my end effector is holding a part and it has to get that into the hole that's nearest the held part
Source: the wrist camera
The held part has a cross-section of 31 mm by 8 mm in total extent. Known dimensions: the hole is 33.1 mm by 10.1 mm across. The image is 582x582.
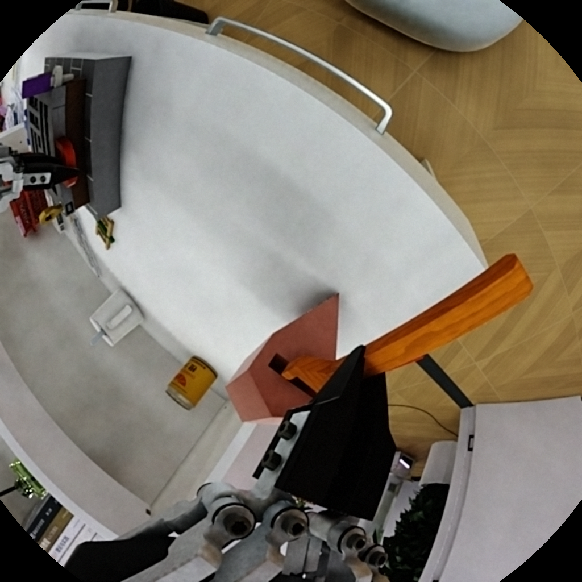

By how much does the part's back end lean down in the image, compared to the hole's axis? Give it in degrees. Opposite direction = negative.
0

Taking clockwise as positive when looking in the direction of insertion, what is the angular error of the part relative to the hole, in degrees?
4°

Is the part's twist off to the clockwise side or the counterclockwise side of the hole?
clockwise

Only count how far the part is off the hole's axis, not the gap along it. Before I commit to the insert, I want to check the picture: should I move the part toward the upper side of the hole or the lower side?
Move it toward the upper side in the picture.

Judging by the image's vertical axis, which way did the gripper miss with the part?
Down

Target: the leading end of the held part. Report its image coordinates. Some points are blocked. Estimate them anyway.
[306, 386]

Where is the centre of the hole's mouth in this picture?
[295, 376]

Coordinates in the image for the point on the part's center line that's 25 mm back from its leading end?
[333, 376]

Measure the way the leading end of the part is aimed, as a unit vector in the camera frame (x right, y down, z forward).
[-0.45, 0.50, 0.74]

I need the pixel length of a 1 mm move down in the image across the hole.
1.7

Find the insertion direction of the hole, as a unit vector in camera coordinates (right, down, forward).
[-0.45, 0.51, 0.73]

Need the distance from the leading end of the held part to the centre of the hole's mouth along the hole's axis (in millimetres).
8

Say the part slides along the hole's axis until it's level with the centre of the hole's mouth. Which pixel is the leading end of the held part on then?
[299, 389]

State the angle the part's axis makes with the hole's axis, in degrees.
1
